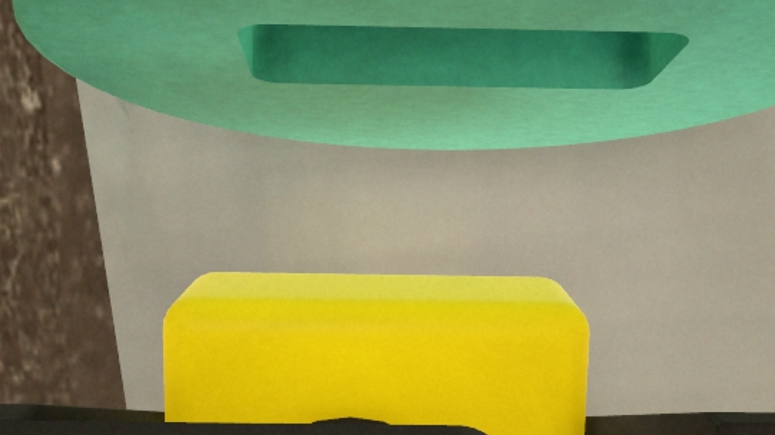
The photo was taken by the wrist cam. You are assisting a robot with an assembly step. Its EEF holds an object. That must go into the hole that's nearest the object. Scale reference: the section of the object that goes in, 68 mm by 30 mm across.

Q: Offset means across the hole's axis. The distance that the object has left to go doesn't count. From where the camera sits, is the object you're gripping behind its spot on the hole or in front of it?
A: Behind
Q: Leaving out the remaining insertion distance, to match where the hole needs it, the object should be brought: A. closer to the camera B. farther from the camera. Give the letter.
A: A
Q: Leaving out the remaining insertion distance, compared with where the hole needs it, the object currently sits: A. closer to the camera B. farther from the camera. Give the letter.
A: B
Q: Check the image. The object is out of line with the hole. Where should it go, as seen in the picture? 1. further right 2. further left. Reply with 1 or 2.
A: 1
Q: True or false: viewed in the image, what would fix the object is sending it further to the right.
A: True
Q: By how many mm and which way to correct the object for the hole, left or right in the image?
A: 13 mm right
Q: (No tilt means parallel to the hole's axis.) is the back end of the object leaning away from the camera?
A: yes
